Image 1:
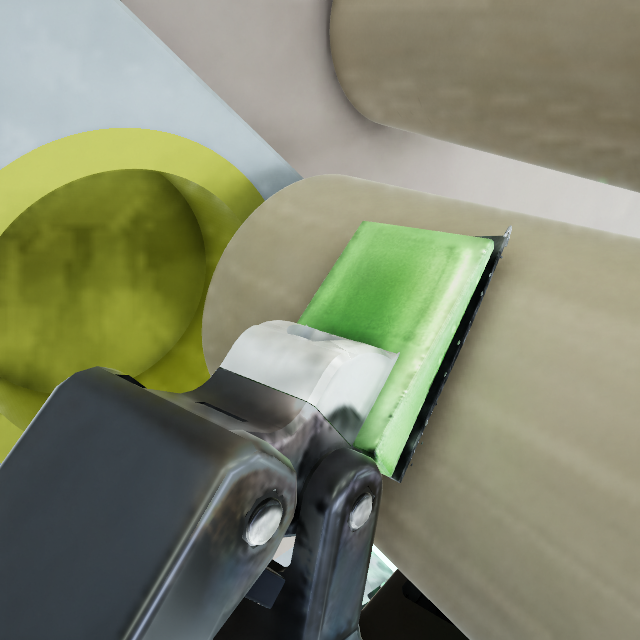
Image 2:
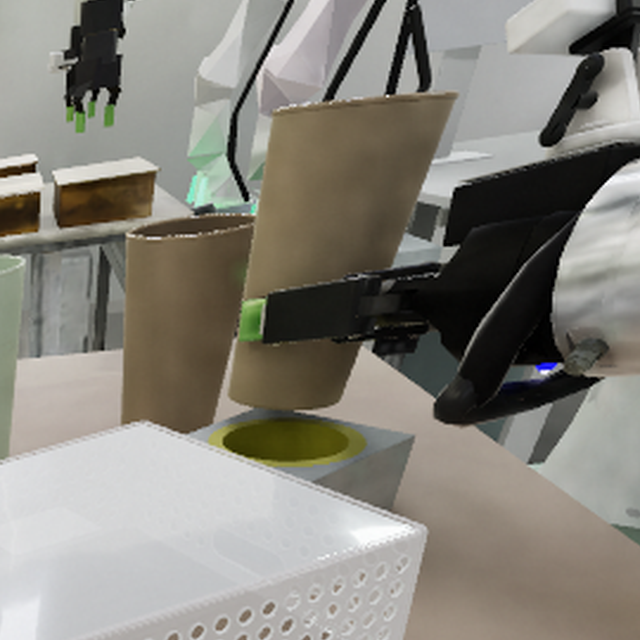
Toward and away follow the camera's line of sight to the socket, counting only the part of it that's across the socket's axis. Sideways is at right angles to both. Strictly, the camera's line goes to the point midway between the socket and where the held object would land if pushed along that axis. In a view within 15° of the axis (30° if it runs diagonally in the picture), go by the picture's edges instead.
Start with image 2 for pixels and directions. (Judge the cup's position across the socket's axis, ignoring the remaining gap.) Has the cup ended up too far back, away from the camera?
Yes
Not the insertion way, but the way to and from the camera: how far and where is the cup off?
40.3 mm too far from the camera
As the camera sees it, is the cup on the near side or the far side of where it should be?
the far side
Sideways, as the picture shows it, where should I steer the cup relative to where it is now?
Further right
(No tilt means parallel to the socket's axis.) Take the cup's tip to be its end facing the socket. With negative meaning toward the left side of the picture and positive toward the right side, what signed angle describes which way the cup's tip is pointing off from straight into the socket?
-3°
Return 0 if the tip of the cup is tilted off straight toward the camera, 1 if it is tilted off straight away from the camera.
0
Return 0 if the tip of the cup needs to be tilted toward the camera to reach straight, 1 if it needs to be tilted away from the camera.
1
